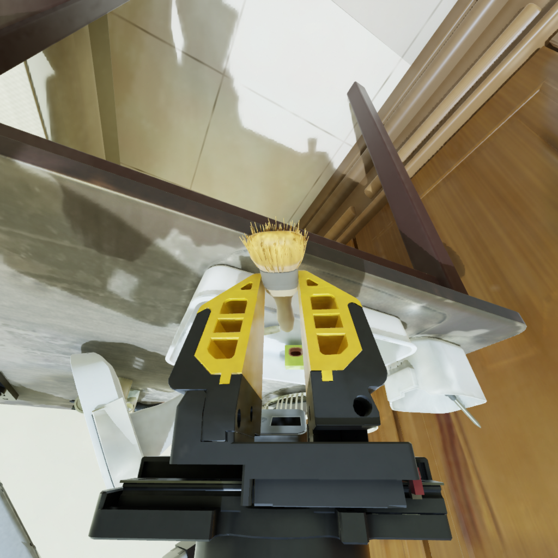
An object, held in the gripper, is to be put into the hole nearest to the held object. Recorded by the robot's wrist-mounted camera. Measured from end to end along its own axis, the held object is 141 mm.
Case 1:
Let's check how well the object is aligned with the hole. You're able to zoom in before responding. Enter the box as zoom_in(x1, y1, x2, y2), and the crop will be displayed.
zoom_in(250, 300, 350, 400)
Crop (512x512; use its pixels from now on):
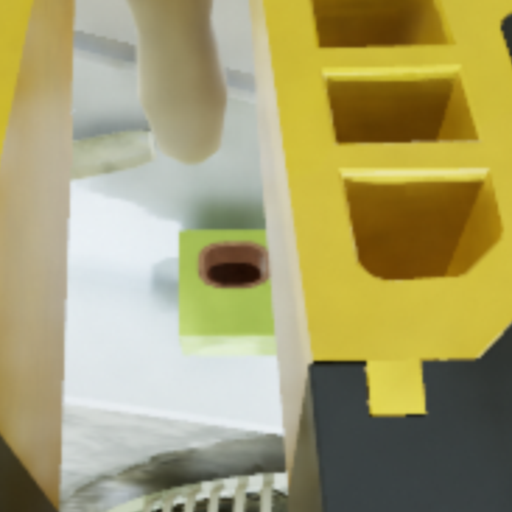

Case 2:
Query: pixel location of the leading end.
(191, 152)

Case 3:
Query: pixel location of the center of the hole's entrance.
(234, 264)

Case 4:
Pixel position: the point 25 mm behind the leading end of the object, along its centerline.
(185, 106)

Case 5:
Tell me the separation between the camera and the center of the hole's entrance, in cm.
35.7 cm

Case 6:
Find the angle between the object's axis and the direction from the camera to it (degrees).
15.0

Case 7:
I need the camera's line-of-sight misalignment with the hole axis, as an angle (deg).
9.9

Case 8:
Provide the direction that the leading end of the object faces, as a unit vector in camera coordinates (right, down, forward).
[0.06, 0.43, 0.90]

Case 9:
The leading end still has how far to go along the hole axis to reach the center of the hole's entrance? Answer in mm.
Can't tell exactly from nearly end-on: about 123 to 160 mm. A look from the side would settle it.

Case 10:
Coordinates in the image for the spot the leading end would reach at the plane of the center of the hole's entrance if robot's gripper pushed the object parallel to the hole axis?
(203, 284)

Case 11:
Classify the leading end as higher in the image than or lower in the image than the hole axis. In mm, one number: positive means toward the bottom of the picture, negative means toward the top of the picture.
4.5

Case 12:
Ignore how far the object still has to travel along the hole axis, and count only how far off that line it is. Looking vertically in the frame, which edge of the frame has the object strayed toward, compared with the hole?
The bottom edge

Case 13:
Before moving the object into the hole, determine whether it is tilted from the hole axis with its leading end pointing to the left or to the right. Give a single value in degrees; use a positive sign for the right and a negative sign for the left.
0.7

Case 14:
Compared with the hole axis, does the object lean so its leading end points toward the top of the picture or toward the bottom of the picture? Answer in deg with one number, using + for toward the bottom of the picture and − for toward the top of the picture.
0.6

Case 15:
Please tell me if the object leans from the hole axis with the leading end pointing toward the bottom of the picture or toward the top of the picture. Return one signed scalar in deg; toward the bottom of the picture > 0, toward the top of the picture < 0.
0.6

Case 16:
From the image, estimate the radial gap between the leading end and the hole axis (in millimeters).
8.7
